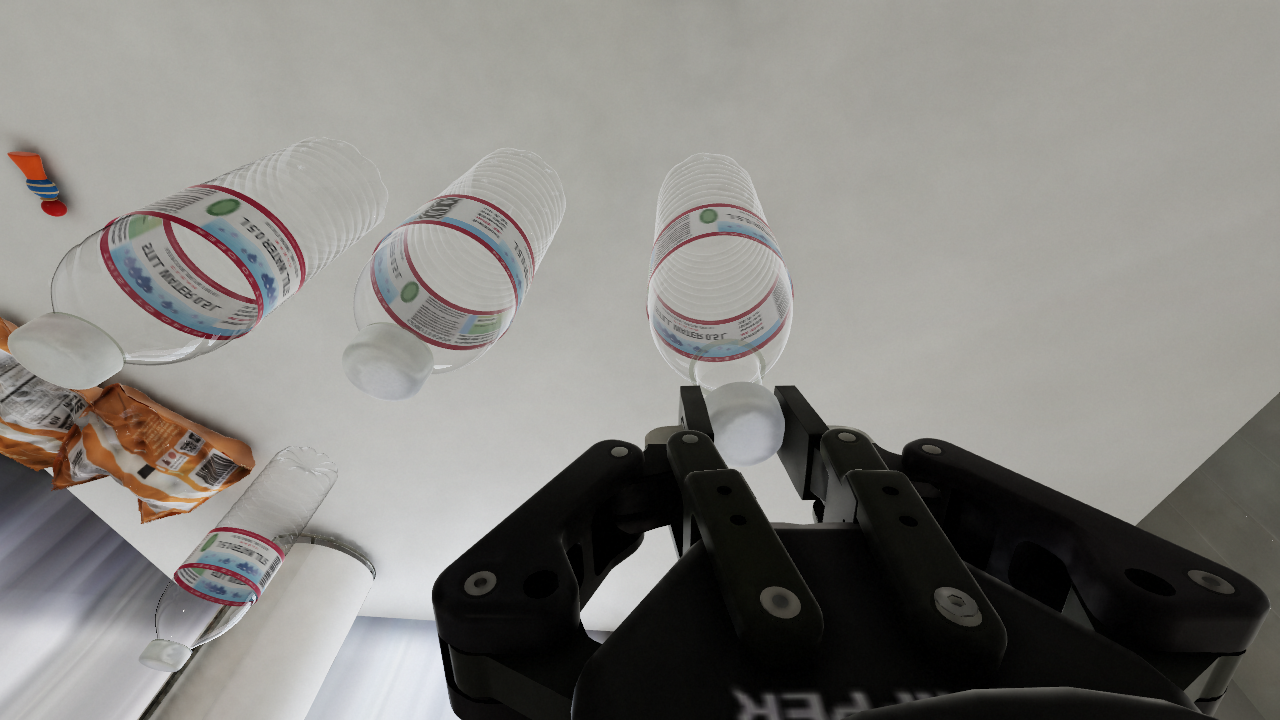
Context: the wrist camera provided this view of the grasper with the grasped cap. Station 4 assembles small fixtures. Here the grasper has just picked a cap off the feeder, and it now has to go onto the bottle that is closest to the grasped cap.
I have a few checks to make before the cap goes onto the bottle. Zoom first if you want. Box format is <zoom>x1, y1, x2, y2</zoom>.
<zoom>670, 350, 800, 480</zoom>
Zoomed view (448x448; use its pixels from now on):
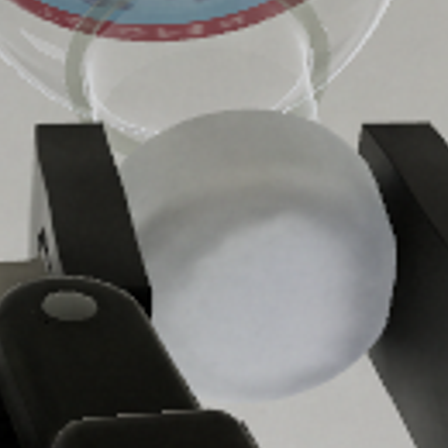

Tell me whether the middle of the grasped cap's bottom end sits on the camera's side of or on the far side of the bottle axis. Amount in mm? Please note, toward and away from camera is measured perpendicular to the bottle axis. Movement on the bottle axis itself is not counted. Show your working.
Leading end at [234, 225], bottle at [205, 134]
Gap along the axis ≈ 7.4 mm
Pushed straight on, it lands at [226, 175]
Its miss has a component of 42.8 px away from the camera
Scale that way ≈ 7.31 px/mm
Offset = 42.8 / 7.31 = 5.9 mm
Answer: far side, 5.9 mm

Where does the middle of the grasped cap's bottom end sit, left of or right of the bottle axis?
right

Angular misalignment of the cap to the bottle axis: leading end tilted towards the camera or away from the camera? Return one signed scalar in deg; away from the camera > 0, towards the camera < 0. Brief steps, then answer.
If it were straight, the cap would be seen about 45° from end-on
It's seen about 38° from end-on
Its rear end leans 45 - 38 = 7° towards the camera, so its leading end points away from the camera
Answer: 7

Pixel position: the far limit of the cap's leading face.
[251, 334]

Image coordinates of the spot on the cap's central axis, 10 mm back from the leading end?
[252, 290]

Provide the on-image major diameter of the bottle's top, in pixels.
226 px

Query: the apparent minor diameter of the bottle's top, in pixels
167 px

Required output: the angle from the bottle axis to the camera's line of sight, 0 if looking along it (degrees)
41°

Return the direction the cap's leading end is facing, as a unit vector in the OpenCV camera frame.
[0.01, -0.50, 0.86]

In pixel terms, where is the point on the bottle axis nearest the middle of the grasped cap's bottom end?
[212, 185]

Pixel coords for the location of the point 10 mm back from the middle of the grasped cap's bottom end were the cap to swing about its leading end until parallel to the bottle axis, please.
[246, 300]

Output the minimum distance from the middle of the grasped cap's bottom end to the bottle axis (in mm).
6.0 mm
